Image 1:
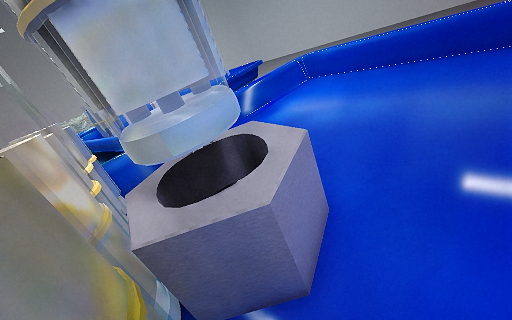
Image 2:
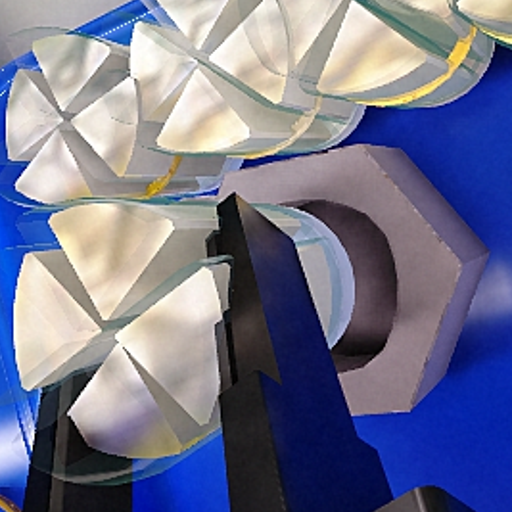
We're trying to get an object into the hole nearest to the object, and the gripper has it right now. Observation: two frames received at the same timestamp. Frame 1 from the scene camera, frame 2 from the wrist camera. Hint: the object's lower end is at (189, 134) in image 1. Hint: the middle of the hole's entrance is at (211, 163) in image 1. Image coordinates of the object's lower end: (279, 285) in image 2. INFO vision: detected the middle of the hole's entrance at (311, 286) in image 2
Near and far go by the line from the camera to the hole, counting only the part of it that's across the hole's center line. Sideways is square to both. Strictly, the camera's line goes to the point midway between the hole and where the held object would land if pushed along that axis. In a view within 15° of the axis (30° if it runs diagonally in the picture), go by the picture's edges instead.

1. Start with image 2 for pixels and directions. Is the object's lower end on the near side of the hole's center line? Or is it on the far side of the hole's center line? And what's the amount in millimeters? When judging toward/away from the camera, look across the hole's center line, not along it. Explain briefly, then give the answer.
Image 2: leading end at (279, 285), hole at (311, 286)
Image 1: leading end at (189, 134), hole at (211, 163)
Let g be the gap along the axis, d the offset away from image 2's camera, and s the offset downward in image 2
s ≈ -2.4 mm
In image 2 it looks 6.9 mm out along the axis: 0.36 g + 0.93 d + 0.02 s = 6.9
In image 1 it looks 11.5 mm out along the axis: 0.92 g - 0.37 d + 0.13 s = 11.5
Solving: g = 13.7 mm, d = 2.2 mm
Final answer: 2.2 mm to the far side
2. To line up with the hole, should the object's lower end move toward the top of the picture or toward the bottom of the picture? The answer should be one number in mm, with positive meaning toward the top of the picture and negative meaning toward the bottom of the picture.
-2.4
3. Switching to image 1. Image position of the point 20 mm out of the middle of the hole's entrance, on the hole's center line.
(183, 113)
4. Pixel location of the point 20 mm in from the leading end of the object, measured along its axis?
(155, 72)
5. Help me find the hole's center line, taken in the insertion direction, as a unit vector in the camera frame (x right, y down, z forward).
[0.35, 0.82, 0.45]
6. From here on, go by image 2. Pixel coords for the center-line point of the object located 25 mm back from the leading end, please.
(232, 298)
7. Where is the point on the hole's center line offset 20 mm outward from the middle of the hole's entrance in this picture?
(280, 296)
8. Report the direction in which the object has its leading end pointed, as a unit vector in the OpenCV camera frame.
[0.44, 0.00, 0.90]
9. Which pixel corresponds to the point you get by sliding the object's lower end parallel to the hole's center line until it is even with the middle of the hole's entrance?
(300, 279)
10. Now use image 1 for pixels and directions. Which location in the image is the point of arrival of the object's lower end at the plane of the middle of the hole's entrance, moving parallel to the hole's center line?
(208, 168)
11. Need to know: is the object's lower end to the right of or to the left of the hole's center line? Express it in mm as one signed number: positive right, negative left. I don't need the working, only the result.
-1.6
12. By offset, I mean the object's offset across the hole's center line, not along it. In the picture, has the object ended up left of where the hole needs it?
Yes
